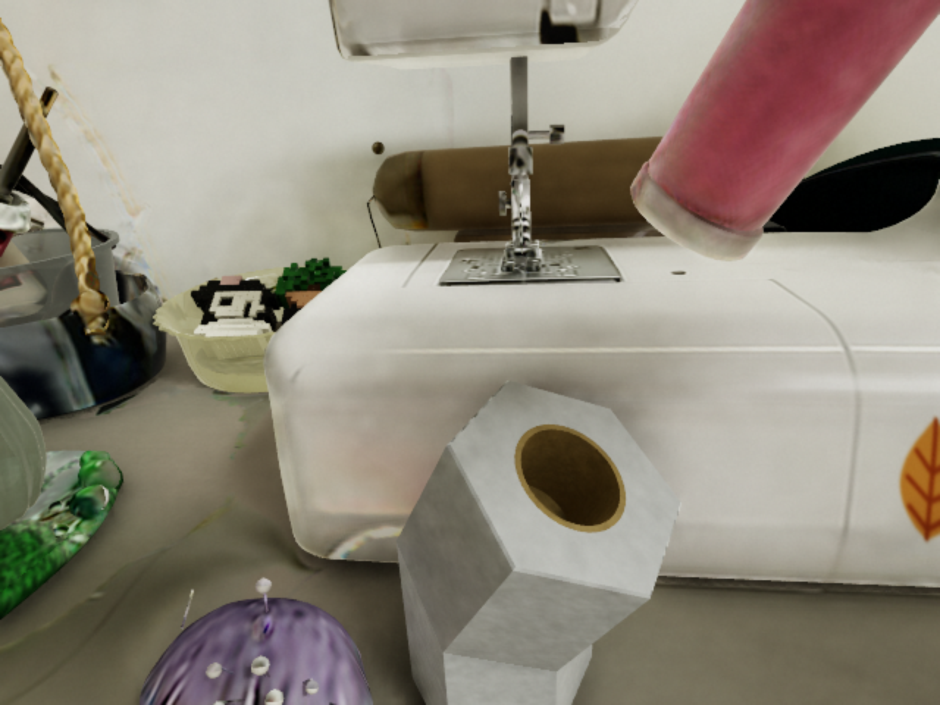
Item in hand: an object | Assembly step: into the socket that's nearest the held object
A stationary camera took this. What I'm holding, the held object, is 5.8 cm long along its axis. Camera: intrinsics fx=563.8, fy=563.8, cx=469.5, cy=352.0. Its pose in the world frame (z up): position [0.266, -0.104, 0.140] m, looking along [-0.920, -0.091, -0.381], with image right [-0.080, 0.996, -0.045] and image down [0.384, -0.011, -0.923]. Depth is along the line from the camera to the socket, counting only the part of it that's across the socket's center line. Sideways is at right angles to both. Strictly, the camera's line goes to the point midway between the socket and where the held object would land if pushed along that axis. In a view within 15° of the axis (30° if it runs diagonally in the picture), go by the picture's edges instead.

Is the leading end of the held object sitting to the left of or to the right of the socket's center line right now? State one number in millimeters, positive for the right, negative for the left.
-10.1

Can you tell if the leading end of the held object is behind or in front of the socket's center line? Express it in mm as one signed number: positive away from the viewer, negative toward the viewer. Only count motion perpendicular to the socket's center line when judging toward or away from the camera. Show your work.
Leading end at (687, 220), socket at (570, 474)
Gap along the axis ≈ 54.3 mm
Pushed straight in, it lands at (542, 430)
Its miss has a component of 17.6 px away from the viewer
Scale that way ≈ 3.23 px/mm
Offset = 17.6 / 3.23 = 5.4 mm
So: +5.4

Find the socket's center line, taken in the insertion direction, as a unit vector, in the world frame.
[-0.29, -0.40, -0.87]

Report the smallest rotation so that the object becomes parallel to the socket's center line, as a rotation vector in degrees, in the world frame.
[0, -2, 1]

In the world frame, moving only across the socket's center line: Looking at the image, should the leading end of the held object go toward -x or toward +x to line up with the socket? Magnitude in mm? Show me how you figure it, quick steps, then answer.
Move to the right ≈ 10.1 mm, along [0.37, 0.79, -0.49]
Move away from the viewer ≈ -5.4 mm, along [-0.89, 0.46, 0.08]
x: 10.1 × 0.37 + -5.4 × -0.89 = 8.5 mm
So: 8.5 mm +x

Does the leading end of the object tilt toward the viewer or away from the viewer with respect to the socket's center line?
away

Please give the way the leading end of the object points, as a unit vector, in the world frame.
[-0.32, -0.40, -0.86]
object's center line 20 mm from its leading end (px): (775, 96)
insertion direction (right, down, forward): [-0.34, 0.70, 0.63]
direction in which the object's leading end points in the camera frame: [-0.34, 0.67, 0.66]
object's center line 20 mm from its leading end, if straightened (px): (773, 94)
